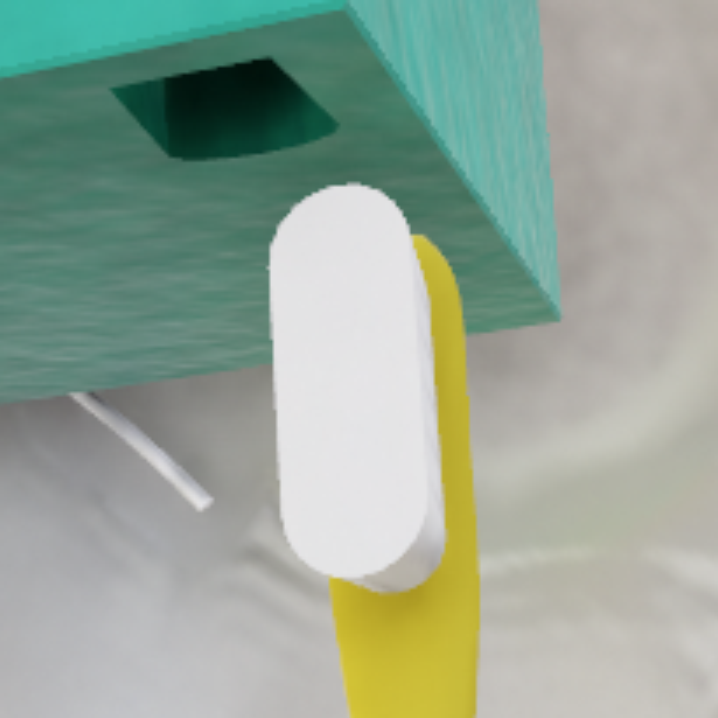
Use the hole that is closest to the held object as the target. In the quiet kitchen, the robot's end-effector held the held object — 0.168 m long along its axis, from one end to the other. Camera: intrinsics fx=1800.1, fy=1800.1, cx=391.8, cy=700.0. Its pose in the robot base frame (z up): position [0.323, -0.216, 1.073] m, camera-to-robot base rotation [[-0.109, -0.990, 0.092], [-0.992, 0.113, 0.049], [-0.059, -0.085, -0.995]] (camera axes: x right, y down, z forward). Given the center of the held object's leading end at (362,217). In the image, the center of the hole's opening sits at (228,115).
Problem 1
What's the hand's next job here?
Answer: Swing the held object's tail end 7° further from the camera, pivoting on its leading end. Move the held object 10 mm to the left. Then guide it straight in.
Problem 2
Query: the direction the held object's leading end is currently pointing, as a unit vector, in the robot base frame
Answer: [0.99, -0.04, -0.12]
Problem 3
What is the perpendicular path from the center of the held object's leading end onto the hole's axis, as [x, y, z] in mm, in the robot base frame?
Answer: [0.4, 9.6, 0.9]
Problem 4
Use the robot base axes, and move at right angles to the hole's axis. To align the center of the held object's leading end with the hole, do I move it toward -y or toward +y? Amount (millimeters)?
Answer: 10 mm +y
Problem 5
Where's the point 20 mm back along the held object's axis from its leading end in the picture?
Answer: (378,466)
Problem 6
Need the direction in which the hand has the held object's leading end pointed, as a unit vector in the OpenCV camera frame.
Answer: [-0.06, -0.98, 0.21]
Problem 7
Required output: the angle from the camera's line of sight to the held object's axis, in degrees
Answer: 63
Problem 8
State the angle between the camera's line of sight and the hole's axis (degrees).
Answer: 67
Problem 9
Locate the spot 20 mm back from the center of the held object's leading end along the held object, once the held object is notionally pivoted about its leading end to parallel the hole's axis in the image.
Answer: (379,475)
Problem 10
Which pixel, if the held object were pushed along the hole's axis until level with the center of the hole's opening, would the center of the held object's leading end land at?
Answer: (355,109)
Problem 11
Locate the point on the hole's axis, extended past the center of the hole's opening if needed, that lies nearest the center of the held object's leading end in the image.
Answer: (235,224)
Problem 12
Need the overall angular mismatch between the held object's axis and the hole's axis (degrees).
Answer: 7
